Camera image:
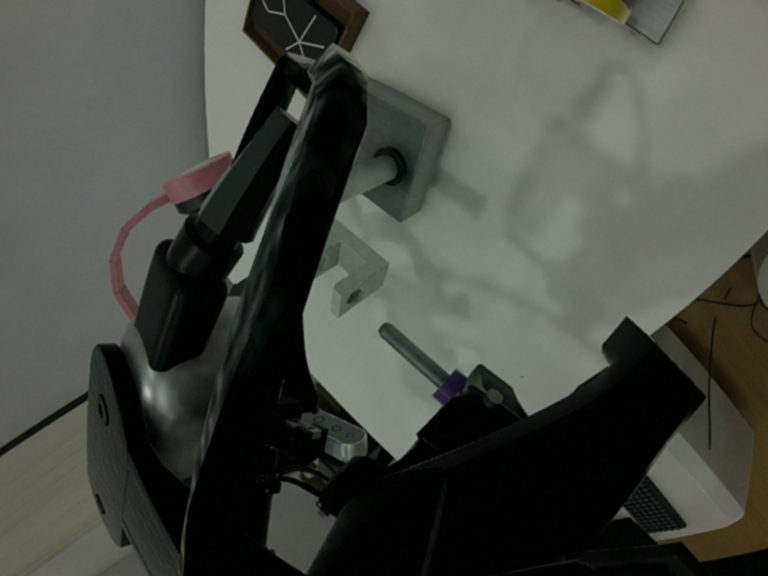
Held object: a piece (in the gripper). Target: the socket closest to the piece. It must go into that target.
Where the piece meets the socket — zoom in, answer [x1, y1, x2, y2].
[320, 280, 430, 390]
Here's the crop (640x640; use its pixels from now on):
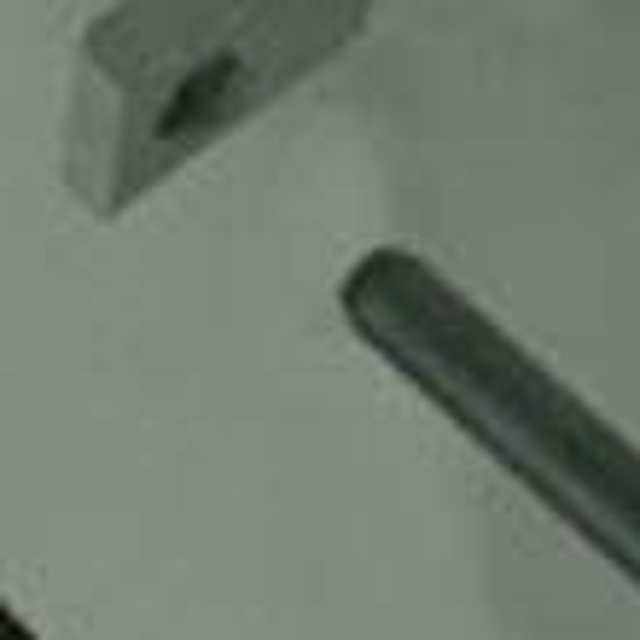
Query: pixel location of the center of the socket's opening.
[204, 98]
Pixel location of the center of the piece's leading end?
[359, 270]
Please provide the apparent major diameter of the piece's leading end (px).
86
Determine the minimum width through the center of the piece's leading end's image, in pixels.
17
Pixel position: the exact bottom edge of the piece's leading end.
[331, 301]
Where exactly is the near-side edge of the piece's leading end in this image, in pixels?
[353, 264]
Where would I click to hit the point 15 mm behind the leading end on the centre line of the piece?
[500, 395]
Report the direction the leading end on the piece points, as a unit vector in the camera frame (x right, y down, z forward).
[-0.73, -0.63, 0.26]
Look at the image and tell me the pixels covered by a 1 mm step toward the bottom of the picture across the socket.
12.4
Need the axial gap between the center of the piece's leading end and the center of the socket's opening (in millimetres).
18
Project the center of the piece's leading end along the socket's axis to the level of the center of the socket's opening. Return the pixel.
[198, 123]
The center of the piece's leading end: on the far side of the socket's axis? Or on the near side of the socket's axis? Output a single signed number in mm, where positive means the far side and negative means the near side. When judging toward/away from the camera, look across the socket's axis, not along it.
3
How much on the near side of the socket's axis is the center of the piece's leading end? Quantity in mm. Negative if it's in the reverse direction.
-3
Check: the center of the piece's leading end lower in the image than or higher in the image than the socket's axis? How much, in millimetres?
2 mm lower
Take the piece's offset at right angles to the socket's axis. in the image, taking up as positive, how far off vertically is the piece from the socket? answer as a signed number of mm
-2 mm
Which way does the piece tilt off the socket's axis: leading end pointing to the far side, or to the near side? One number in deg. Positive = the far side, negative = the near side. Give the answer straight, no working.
-3
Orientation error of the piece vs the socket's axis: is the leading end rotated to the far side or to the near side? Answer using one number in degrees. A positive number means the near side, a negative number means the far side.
3
